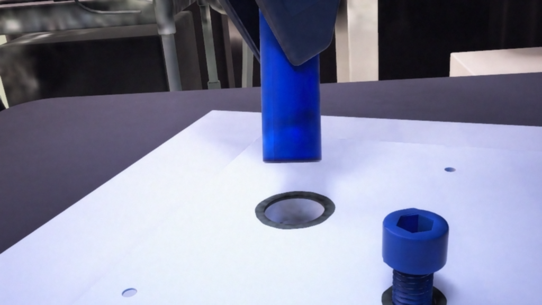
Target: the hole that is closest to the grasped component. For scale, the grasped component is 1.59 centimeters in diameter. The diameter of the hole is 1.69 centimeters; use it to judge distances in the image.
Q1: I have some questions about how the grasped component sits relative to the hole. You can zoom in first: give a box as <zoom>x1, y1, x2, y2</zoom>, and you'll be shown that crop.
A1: <zoom>210, 0, 450, 240</zoom>
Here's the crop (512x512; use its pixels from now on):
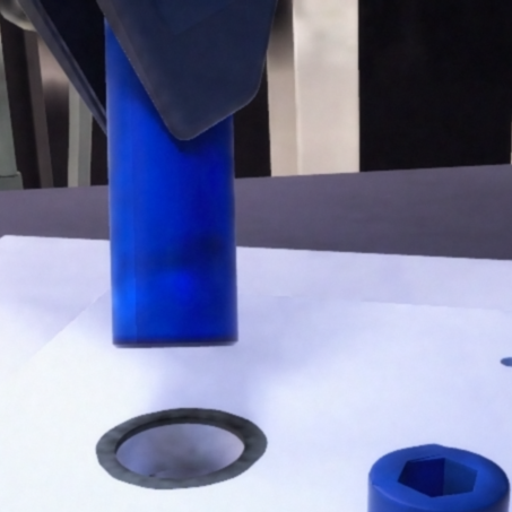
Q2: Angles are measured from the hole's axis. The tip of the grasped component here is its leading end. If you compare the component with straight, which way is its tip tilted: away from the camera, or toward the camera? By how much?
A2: Toward the camera, 22.8 degrees
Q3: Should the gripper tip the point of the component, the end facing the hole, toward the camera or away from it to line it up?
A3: Away from it
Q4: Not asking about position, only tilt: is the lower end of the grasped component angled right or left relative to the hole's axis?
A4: left
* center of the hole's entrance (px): [179, 446]
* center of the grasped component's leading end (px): [175, 346]
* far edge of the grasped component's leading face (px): [174, 346]
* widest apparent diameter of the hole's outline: 130 px
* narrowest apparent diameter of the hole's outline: 61 px
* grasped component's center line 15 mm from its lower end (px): [172, 228]
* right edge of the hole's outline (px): [245, 441]
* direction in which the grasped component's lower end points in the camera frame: [0.02, 1.00, -0.01]
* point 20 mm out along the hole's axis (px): [168, 303]
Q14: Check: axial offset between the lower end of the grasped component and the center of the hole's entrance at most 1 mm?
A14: no
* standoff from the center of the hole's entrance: 14.1 mm
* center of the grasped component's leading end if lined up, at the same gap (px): [172, 347]
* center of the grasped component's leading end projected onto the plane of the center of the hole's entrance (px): [182, 446]
